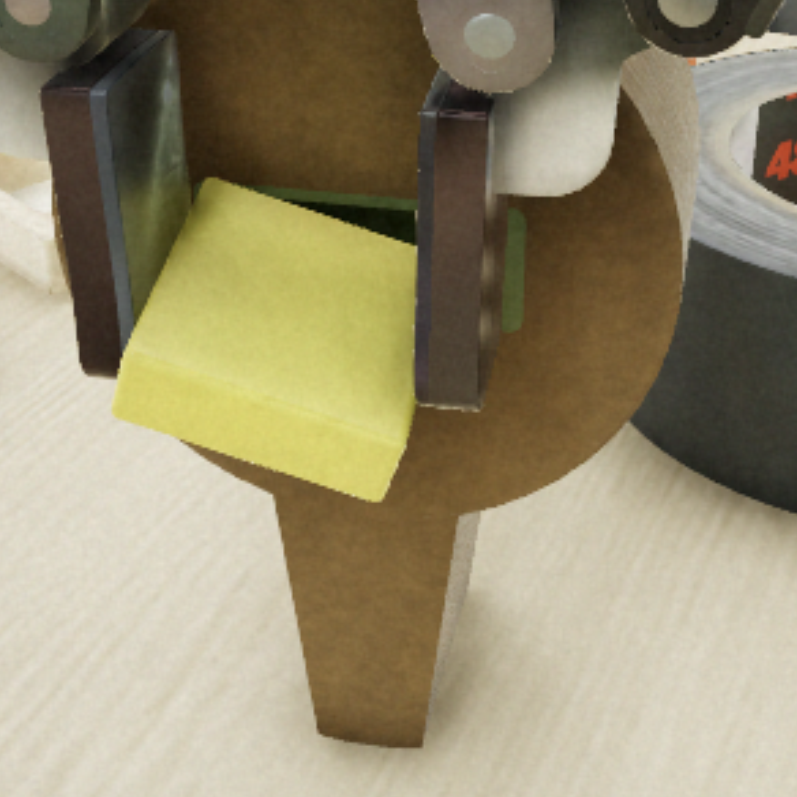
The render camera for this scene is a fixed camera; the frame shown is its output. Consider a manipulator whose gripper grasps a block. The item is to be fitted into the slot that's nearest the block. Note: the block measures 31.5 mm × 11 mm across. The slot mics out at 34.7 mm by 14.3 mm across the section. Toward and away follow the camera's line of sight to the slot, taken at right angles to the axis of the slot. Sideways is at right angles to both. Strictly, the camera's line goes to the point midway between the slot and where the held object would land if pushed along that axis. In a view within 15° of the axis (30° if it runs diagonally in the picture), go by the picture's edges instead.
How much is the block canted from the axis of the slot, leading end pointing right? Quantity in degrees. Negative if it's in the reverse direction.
-7

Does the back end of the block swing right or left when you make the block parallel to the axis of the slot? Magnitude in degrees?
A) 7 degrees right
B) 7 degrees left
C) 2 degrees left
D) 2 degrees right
B

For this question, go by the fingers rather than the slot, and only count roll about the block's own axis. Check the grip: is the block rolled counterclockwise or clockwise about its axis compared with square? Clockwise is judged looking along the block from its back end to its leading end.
Clockwise

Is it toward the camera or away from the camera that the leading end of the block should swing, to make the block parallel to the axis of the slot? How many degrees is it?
Away, 11 degrees

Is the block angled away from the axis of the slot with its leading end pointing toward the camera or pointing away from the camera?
Toward

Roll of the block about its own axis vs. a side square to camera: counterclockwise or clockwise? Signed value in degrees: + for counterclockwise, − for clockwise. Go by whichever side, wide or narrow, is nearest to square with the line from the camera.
1

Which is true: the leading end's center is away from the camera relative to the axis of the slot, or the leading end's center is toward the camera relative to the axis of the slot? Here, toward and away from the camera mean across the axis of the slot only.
Toward

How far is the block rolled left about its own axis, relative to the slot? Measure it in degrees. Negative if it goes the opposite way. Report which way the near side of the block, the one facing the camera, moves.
-19

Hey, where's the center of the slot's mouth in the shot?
[358, 257]

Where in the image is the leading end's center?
[321, 245]

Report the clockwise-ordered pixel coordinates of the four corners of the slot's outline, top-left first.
[222, 193], [495, 218], [493, 319], [228, 293]

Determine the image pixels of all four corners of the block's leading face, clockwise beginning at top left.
[206, 170], [456, 255], [431, 317], [190, 236]

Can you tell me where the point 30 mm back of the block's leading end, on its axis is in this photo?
[259, 420]

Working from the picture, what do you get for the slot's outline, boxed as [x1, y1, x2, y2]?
[222, 193, 495, 319]

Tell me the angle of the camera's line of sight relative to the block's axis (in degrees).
42 degrees

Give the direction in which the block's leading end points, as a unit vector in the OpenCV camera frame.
[0.15, -0.65, 0.75]

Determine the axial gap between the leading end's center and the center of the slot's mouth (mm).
4.9 mm

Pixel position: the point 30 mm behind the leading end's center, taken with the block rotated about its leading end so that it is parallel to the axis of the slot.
[249, 370]
